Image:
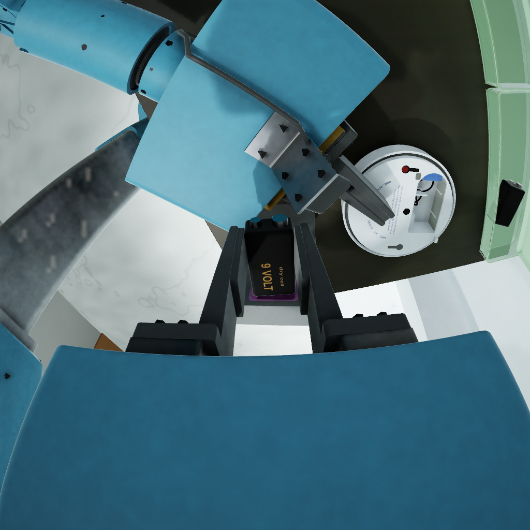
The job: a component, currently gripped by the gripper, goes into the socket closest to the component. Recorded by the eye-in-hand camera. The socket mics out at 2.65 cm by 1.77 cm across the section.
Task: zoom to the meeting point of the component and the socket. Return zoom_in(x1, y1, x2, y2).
zoom_in(220, 200, 340, 320)
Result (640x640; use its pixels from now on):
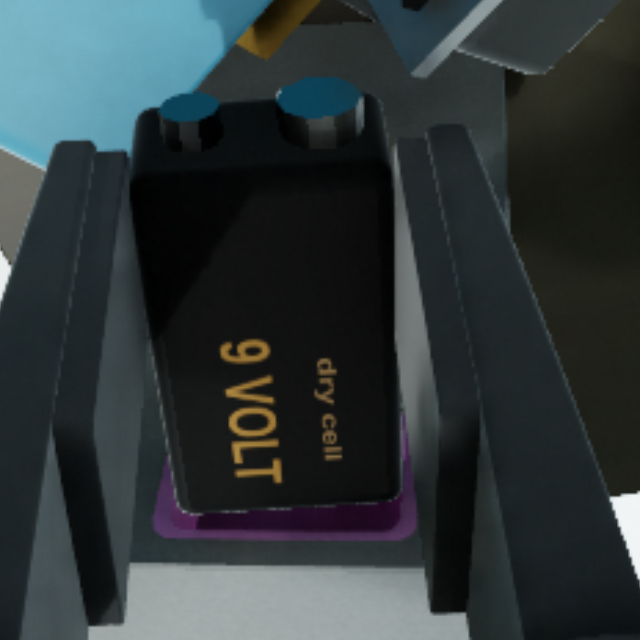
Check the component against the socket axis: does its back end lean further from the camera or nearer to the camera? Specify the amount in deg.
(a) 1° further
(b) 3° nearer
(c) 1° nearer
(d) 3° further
d
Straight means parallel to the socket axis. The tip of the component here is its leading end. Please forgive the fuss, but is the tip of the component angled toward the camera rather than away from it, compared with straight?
Yes
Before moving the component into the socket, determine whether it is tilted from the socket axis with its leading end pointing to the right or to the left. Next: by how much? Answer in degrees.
Left, 2°
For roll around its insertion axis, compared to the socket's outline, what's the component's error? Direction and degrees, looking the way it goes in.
Counterclockwise 7°
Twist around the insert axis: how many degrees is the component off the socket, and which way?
7°, counterclockwise
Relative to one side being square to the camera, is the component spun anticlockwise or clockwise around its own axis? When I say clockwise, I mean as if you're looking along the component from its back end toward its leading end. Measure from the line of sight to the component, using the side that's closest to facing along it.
Clockwise
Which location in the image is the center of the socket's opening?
(289, 473)
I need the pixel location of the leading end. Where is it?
(289, 465)
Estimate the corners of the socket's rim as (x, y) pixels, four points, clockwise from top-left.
(189, 420), (406, 420), (399, 532), (166, 529)
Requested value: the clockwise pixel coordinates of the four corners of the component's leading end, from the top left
(182, 424), (392, 410), (403, 508), (177, 522)
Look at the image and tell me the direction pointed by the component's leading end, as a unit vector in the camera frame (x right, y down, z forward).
[0.09, 0.78, 0.62]
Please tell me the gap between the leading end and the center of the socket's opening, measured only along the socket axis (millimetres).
1.5 mm
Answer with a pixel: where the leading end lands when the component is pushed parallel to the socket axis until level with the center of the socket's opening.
(290, 474)
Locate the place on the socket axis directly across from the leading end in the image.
(288, 464)
